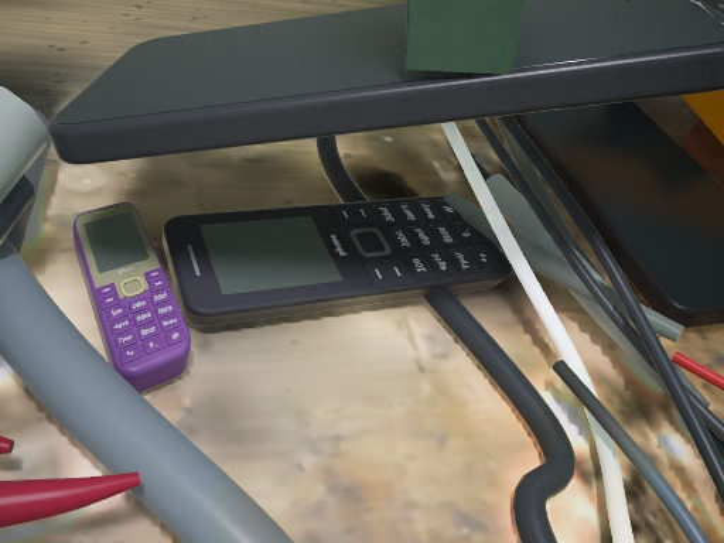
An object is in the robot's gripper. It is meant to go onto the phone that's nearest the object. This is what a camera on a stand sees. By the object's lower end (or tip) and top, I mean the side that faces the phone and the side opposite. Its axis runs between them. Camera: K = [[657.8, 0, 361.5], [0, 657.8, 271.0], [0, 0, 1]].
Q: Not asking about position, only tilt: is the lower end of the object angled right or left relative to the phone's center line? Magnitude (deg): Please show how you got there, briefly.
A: Lower end at (384, 76)
10 mm back along its center line: (379, 40)
If it were straight, that would be at (391, 42)
The difference has a component of 12.2 px left
At about 3.73 px/mm, that's 12.2 / 3.73 = 3.3 mm
Its top leans asin(3.3 / 10) = 19° that way, so its lower end points right
Final answer: 19 deg right
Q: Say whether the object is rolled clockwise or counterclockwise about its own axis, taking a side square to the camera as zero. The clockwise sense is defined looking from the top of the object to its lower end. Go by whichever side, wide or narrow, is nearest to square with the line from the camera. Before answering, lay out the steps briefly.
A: Across its lower end, its midline runs from (105, 112) to (696, 37)
Square to the camera, that would run from (98, 119) to (688, 31)
So it's rolled about 4° clockwise
Final answer: clockwise
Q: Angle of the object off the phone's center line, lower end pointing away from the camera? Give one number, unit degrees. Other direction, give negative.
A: -7
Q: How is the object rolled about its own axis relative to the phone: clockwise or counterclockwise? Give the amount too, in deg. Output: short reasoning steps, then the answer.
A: Across its lower end, its midline runs from (105, 112) to (696, 37)
Matched to the phone, that would run from (82, 156) to (636, 10)
So it's rolled about 22° clockwise
Final answer: 22 deg clockwise
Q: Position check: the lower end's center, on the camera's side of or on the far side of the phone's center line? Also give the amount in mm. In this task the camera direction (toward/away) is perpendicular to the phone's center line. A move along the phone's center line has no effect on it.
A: 0.3 mm to the camera's side
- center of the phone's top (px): (336, 243)
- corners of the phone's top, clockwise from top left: (165, 214), (448, 193), (501, 272), (186, 312)
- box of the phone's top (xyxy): [165, 193, 501, 312]
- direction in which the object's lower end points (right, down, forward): [0.14, 0.81, 0.57]
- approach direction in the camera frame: [-0.18, 0.72, 0.67]
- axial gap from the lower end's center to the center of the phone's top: 63.6 mm
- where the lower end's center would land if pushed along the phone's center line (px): (347, 246)
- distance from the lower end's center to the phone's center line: 3.9 mm
